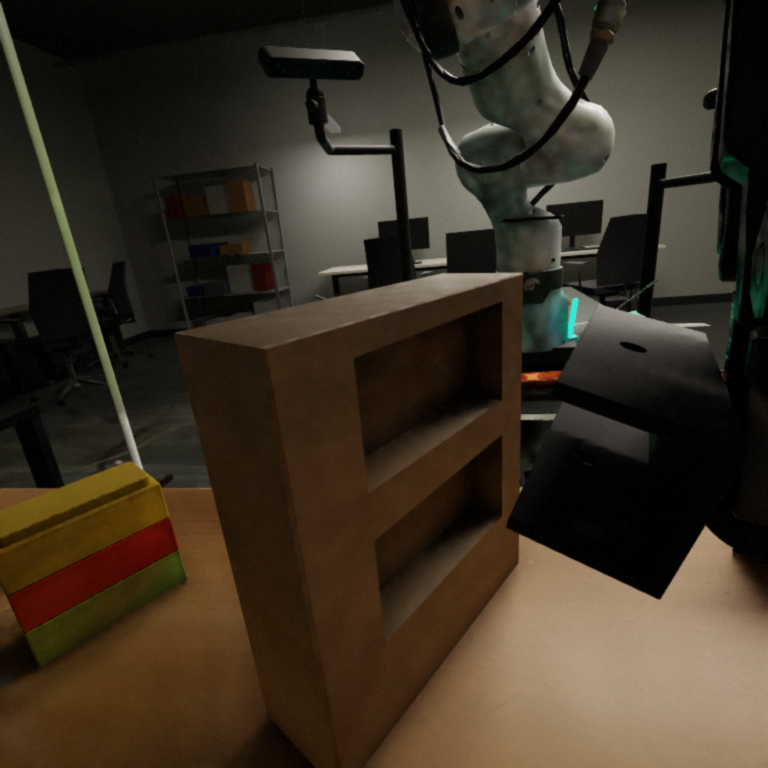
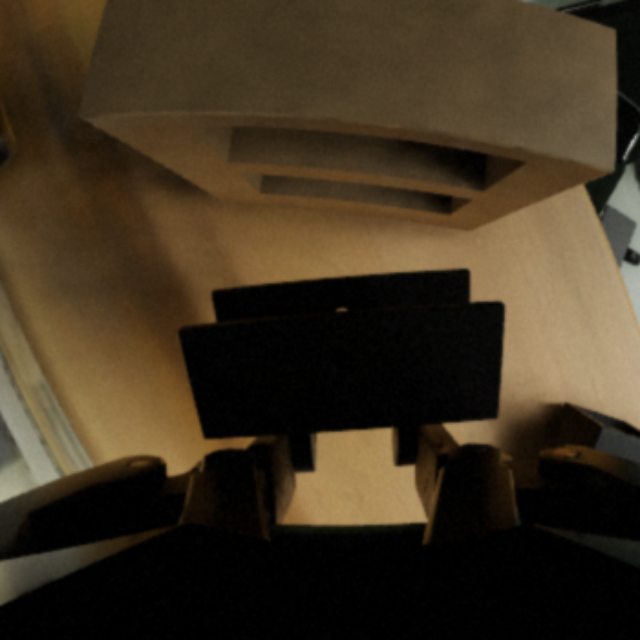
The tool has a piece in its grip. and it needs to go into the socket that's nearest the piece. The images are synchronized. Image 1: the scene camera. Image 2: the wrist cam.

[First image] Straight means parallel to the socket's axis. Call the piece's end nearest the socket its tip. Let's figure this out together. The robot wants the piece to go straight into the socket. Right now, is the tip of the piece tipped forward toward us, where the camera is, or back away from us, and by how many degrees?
Forward toward us, 16.1 degrees.
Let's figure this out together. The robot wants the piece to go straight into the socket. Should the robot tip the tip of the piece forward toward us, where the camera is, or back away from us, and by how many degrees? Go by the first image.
Back away from us, 16.1 degrees.
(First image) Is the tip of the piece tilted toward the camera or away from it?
toward
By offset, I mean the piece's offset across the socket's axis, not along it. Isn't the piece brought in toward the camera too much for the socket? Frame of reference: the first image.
Yes
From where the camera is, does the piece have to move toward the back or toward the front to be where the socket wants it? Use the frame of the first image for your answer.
back
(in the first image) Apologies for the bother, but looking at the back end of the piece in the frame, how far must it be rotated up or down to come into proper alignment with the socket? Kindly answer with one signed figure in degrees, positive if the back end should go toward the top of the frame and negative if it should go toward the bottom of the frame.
+9.3°
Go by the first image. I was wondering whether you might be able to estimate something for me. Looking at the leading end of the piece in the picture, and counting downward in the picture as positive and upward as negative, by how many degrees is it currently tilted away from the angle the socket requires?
-9.3°
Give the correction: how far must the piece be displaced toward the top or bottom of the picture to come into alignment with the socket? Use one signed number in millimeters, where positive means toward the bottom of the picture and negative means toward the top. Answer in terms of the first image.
+2.5 mm
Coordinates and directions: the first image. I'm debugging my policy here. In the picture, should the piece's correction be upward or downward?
Downward
